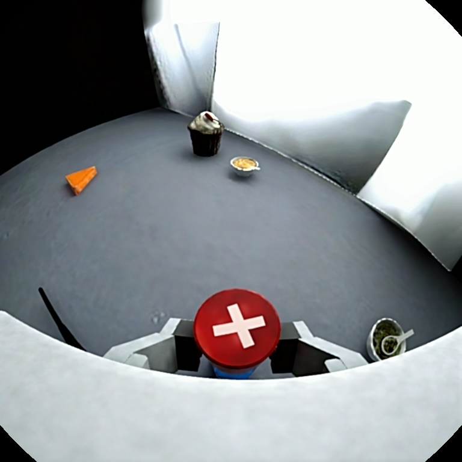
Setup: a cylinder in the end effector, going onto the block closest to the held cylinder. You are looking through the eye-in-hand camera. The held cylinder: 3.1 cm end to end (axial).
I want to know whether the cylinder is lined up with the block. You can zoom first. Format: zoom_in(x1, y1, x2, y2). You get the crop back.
zoom_in(160, 300, 280, 420)
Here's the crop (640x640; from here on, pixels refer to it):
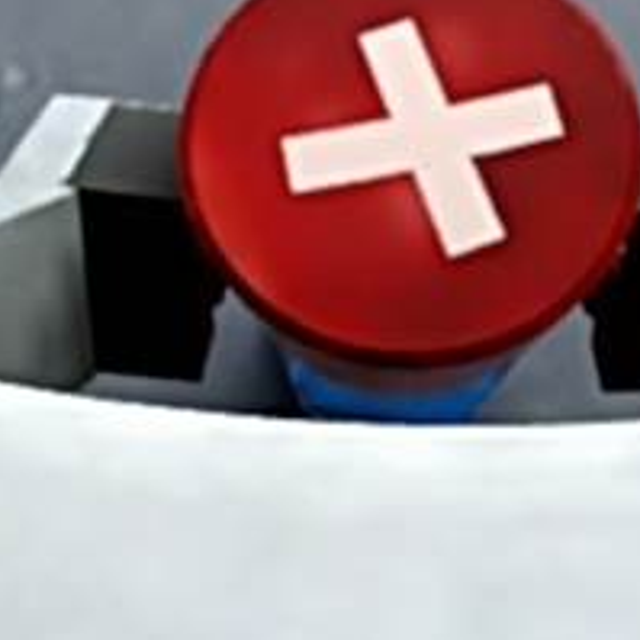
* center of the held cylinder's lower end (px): (405, 232)
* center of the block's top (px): (404, 302)
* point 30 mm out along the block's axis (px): (432, 257)
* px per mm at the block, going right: 8.9
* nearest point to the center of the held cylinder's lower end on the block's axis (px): (430, 260)
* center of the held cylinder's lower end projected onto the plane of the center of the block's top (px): (384, 280)
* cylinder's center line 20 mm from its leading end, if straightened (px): (427, 180)
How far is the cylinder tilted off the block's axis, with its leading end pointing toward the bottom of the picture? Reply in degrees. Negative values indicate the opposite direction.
1
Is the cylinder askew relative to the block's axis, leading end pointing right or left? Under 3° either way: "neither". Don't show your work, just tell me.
right
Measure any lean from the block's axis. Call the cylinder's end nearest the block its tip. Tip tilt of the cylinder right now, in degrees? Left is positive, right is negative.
-4°
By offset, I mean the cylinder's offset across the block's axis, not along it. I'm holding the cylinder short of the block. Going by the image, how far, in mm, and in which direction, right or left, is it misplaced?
2 mm, left
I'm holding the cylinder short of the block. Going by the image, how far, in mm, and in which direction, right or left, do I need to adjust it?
2 mm, right
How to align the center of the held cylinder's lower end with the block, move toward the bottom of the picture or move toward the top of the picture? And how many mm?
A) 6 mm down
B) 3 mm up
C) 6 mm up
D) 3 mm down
D
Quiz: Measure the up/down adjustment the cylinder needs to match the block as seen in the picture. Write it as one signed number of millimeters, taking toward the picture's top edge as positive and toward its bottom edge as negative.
-3 mm
